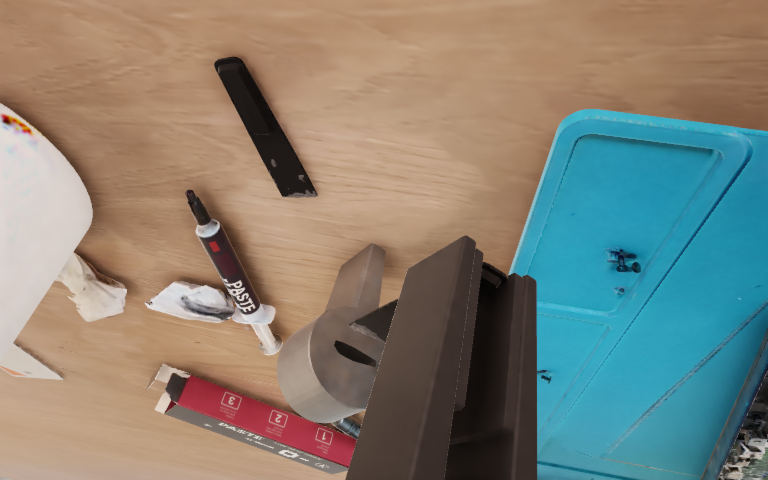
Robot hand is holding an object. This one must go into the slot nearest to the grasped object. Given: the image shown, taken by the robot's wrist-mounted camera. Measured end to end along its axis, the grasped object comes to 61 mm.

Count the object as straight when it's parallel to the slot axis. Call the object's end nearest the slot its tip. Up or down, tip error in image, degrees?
Up 3°
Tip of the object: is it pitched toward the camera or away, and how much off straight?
Away, 3°
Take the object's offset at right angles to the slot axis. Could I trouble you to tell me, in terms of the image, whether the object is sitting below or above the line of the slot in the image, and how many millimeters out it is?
Above, 4 mm
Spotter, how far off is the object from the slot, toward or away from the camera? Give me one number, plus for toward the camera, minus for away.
+5 mm
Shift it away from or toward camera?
Away
